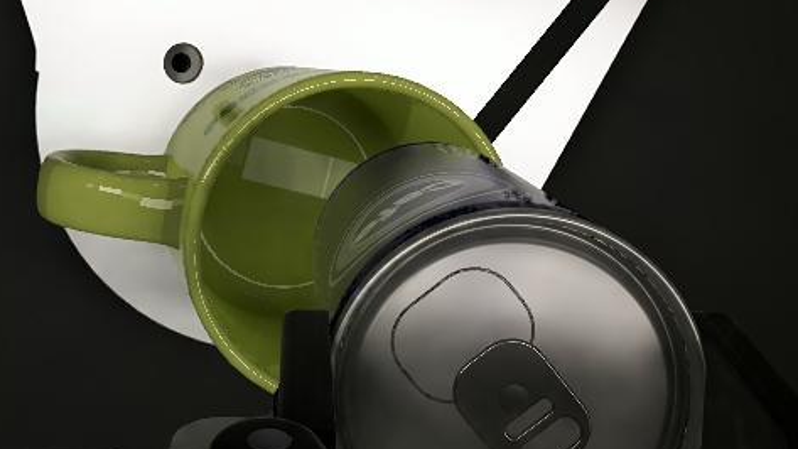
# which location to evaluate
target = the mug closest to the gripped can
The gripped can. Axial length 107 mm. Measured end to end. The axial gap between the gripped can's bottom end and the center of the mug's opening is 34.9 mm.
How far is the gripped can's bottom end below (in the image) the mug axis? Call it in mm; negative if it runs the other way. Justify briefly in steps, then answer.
Leading end at (426, 254), mug at (356, 244)
Gap along the axis ≈ 34.9 mm
Pushed straight in, it lands at (383, 229)
Its miss has a component of 15.0 px toward the top of the picture
Scale that way ≈ 3.98 px/mm
Offset = 15.0 / 3.98 = 3.8 mm
Final answer: -3.8

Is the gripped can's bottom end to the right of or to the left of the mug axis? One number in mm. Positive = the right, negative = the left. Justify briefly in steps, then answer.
Leading end at (426, 254), mug at (356, 244)
Gap along the axis ≈ 34.9 mm
Pushed straight in, it lands at (383, 229)
Its miss has a component of 26.6 px to the right
Scale that way ≈ 3.92 px/mm
Offset = 26.6 / 3.92 = 6.8 mm
Final answer: +6.8

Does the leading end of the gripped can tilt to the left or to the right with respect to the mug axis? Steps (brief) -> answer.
Leading end at (426, 254)
50 mm back along its center line: (457, 305)
If it were straight, that would be at (512, 305)
The difference has a component of 53.8 px to the left
At about 5.36 px/mm, that's 53.8 / 5.36 = 10.0 mm
Its tail end leans asin(10.0 / 50) = 12° that way, so its leading end points to the right
Final answer: right
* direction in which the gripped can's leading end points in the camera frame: [0.03, -0.13, 0.99]
